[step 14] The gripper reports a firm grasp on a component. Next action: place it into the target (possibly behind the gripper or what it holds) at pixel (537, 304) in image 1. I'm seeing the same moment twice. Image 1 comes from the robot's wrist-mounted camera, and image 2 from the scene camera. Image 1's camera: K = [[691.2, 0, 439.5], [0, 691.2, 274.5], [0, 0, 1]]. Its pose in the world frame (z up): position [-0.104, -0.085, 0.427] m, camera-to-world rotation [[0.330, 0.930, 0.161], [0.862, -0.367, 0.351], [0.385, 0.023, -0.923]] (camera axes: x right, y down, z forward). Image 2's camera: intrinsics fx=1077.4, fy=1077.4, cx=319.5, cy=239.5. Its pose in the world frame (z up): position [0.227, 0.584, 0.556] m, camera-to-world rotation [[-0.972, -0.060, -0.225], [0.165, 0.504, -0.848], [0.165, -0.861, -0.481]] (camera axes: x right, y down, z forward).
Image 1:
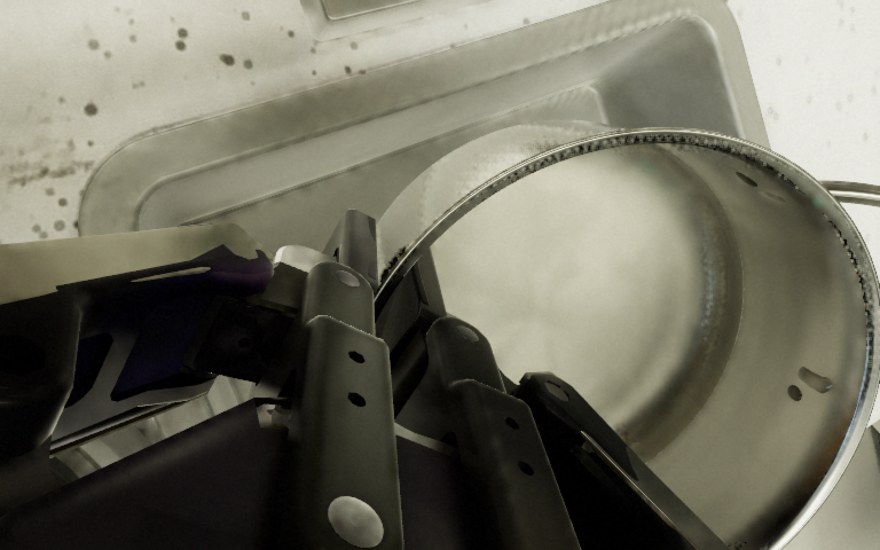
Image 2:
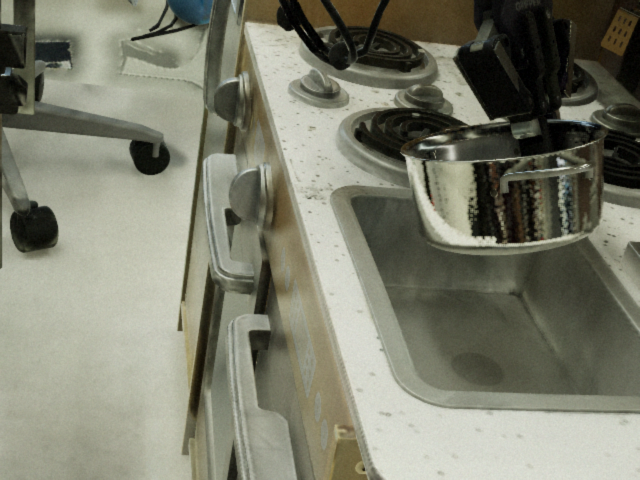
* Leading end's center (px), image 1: (536, 311)
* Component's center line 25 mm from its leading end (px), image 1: (564, 348)
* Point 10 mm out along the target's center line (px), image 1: (552, 306)
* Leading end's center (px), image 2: (509, 233)
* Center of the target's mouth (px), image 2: (498, 284)
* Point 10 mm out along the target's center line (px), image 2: (501, 271)
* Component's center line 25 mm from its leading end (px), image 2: (506, 196)
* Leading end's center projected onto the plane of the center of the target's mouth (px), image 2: (499, 271)
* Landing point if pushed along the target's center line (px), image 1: (493, 305)
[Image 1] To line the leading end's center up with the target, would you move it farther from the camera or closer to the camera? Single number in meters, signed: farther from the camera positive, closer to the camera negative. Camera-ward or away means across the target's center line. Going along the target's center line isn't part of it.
0.017
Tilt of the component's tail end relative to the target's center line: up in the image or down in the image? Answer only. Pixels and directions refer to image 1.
Down
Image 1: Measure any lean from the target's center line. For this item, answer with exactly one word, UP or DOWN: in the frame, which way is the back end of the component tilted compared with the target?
DOWN
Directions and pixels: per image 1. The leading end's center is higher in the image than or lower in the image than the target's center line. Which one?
Lower
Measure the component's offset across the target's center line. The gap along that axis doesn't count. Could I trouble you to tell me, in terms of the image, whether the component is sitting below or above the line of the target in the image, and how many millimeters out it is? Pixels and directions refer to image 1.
Below, 3 mm
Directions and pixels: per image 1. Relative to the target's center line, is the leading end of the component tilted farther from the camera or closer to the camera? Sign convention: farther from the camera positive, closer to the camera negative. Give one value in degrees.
8.5
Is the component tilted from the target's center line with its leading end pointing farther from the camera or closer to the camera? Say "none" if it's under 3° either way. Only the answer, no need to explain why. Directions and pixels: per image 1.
Farther
